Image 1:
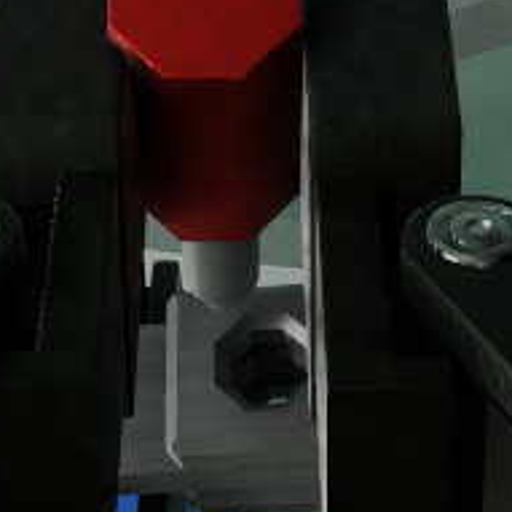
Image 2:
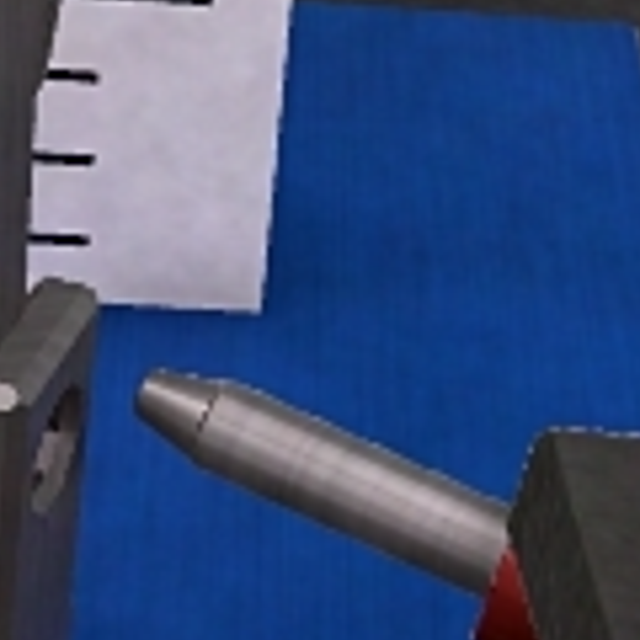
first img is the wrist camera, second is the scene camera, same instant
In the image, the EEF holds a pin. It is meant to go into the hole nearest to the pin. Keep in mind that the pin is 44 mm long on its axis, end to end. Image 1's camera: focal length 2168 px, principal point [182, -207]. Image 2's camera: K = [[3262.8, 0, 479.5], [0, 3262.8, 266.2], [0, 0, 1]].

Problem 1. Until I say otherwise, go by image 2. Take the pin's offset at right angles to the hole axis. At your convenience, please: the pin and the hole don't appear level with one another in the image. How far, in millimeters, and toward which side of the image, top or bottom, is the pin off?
Toward the top, 4 mm

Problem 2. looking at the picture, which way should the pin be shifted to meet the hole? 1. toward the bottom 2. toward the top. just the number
1

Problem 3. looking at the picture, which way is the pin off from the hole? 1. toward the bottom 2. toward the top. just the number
2

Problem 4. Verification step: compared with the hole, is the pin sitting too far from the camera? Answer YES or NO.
YES

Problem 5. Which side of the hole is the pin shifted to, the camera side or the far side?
The far side, 1 mm.

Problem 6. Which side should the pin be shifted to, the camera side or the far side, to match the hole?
The camera side, 1 mm.

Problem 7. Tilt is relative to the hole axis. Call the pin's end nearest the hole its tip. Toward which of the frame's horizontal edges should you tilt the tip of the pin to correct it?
Toward the bottom edge
